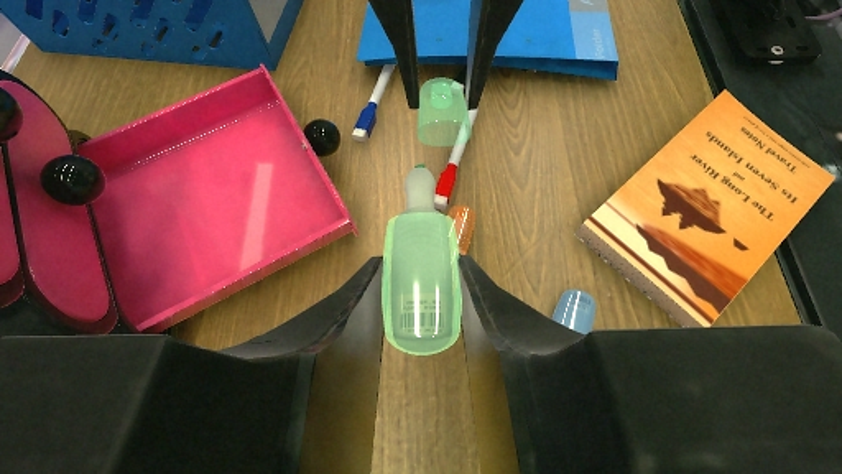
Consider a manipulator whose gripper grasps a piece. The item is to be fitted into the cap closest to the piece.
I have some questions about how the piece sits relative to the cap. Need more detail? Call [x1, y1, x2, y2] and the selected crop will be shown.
[340, 120, 510, 290]
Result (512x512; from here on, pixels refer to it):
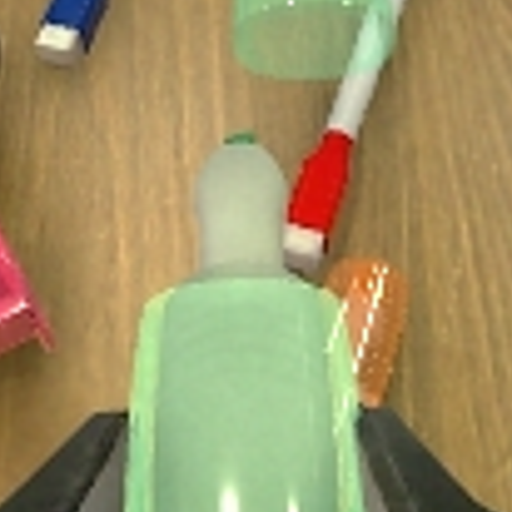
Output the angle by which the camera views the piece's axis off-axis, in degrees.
42°
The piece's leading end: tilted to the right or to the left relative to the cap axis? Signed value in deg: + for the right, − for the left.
0
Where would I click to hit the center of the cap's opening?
(314, 42)
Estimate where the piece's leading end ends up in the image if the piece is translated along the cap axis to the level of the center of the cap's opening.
(238, 35)
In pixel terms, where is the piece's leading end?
(240, 133)
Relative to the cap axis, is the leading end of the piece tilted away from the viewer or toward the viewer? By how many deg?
Away, 1°
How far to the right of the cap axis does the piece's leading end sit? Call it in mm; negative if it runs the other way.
-11.5
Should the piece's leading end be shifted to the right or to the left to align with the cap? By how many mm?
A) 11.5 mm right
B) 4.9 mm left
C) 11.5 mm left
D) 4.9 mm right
A
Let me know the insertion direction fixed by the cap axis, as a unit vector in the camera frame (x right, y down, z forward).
[-0.02, -0.81, 0.59]
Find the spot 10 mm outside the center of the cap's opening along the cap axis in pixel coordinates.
(317, 86)
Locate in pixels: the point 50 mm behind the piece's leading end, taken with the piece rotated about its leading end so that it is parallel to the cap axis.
(246, 432)
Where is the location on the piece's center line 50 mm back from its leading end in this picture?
(244, 427)
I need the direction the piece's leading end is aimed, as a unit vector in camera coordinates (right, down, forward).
[-0.01, -0.79, 0.61]
